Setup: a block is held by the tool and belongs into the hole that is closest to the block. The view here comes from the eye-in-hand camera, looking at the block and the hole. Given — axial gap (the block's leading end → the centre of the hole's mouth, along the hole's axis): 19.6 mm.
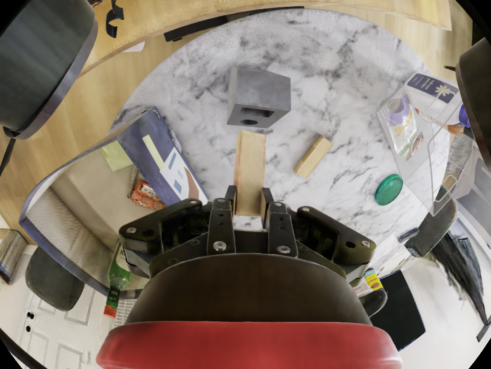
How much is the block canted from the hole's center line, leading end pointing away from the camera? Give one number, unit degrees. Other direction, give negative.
7

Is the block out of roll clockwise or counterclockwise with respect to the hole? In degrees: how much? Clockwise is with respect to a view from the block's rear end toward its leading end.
8 deg clockwise

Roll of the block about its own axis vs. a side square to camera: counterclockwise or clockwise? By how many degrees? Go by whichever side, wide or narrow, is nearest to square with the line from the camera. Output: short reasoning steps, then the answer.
Across its leading end, its midline runs from [239, 132] to [263, 137]
Square to the camera, that would run from [238, 134] to [264, 135]
So it's rolled about 20° clockwise
So: 20 deg clockwise

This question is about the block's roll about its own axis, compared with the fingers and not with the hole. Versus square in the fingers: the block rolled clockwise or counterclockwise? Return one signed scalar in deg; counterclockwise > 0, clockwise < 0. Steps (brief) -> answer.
Across its leading end, its midline runs from [239, 132] to [263, 137]
Square in the fingers, that would run from [238, 133] to [264, 135]
So it's rolled about 18° clockwise
So: -18
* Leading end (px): [251, 134]
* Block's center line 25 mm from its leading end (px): [250, 160]
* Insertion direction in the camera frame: [0.05, -1.00, -0.03]
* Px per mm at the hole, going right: 1.1
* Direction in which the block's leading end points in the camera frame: [0.07, -0.99, 0.10]
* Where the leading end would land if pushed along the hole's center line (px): [252, 115]
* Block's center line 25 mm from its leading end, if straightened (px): [250, 161]
